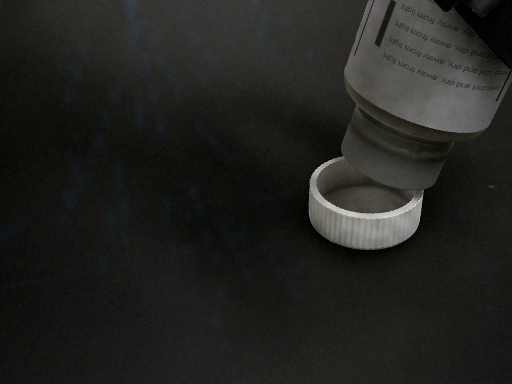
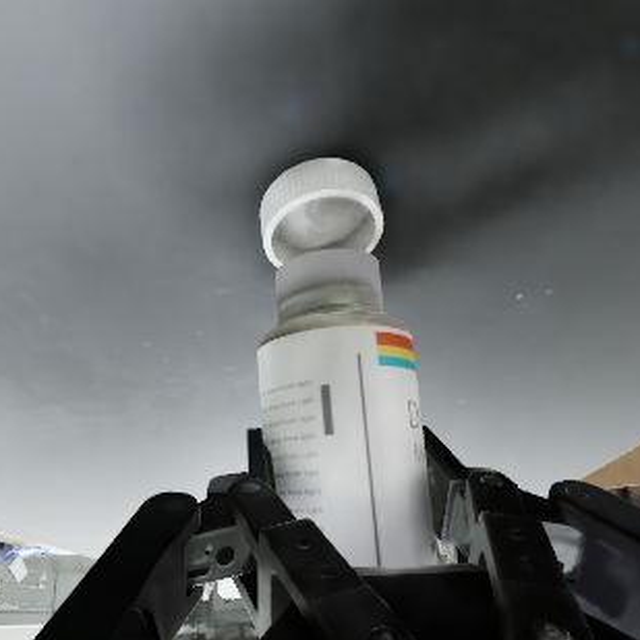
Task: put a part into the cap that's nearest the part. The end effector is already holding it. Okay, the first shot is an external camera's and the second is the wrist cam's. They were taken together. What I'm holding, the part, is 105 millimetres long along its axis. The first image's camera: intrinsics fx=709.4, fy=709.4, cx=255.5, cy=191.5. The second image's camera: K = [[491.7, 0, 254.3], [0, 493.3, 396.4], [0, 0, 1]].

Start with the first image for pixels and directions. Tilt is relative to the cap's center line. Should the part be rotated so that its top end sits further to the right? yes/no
no

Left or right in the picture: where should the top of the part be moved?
Left

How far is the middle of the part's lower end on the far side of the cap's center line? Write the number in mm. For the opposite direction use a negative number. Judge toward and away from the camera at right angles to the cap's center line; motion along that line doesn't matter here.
+4.0

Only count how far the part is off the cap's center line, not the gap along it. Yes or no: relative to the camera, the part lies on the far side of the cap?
Yes

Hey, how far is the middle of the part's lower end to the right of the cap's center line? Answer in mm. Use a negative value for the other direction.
+7.1

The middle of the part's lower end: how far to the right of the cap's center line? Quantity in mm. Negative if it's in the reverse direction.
+7.1

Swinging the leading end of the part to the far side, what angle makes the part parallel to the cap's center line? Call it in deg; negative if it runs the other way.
+5
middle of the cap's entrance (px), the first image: (366, 183)
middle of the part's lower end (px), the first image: (388, 161)
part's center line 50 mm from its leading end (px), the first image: (445, 26)
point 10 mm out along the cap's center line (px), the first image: (368, 159)
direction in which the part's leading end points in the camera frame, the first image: [-0.25, 0.81, 0.53]
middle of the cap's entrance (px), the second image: (322, 238)
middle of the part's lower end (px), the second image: (326, 272)
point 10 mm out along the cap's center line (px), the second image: (327, 261)
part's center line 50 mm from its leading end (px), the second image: (339, 418)
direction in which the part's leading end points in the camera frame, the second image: [-0.06, -0.98, 0.16]
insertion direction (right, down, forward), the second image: [-0.08, -0.90, 0.43]
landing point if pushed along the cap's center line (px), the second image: (323, 254)
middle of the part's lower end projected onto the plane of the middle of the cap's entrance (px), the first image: (386, 179)
